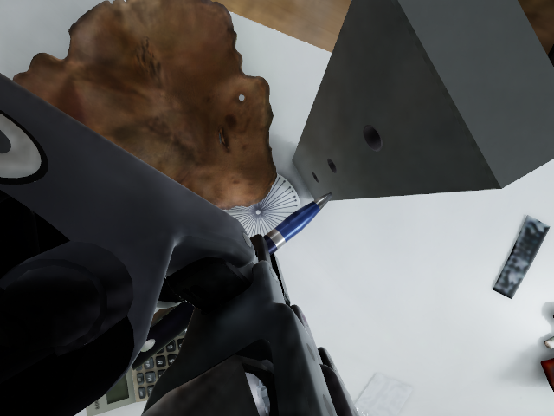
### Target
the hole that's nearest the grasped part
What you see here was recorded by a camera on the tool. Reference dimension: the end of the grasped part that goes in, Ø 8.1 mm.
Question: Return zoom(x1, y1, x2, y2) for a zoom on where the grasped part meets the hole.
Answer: zoom(270, 140, 380, 250)
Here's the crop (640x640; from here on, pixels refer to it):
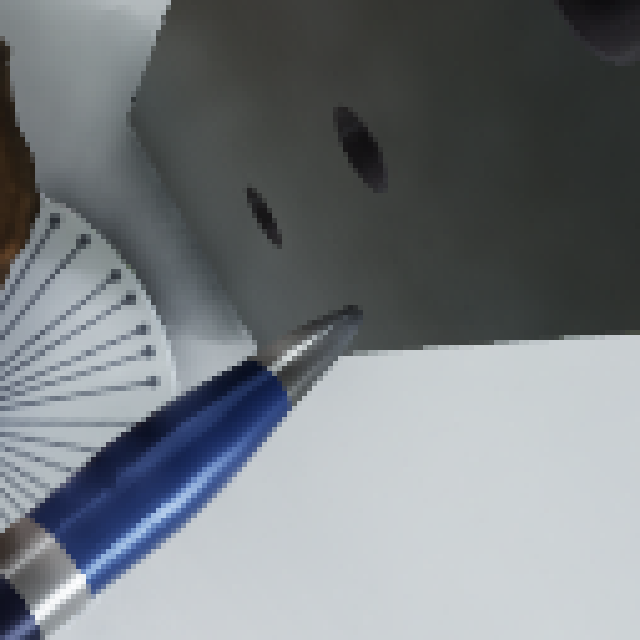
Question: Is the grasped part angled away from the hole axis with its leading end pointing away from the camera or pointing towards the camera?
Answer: Away
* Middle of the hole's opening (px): [360, 149]
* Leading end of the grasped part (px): [356, 313]
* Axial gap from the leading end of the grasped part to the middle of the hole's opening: 9 mm
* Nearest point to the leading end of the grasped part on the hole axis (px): [287, 191]
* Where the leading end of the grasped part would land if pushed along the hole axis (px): [428, 271]
